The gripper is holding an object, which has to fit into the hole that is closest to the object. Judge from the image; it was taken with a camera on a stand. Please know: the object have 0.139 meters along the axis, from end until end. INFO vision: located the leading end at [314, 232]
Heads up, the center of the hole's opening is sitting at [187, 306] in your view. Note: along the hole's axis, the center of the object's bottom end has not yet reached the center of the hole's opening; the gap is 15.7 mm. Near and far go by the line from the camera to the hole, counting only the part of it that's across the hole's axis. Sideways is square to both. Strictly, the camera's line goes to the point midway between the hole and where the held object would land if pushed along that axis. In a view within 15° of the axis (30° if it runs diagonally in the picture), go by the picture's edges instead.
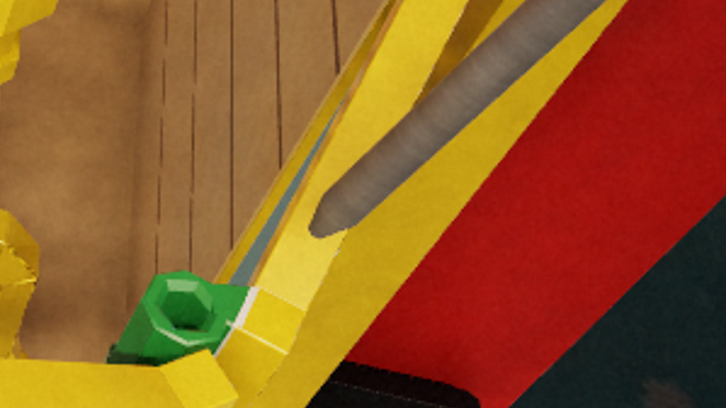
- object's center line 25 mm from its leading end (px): [504, 56]
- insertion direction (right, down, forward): [-0.24, 0.56, 0.80]
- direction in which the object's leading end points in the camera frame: [-0.41, 0.48, 0.78]
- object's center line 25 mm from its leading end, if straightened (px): [450, 30]
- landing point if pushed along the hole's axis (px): [248, 330]

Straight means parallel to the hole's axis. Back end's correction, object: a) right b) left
b

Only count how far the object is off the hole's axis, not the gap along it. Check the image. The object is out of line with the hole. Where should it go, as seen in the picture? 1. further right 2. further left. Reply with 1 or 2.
2

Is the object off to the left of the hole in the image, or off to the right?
It's off to the right.
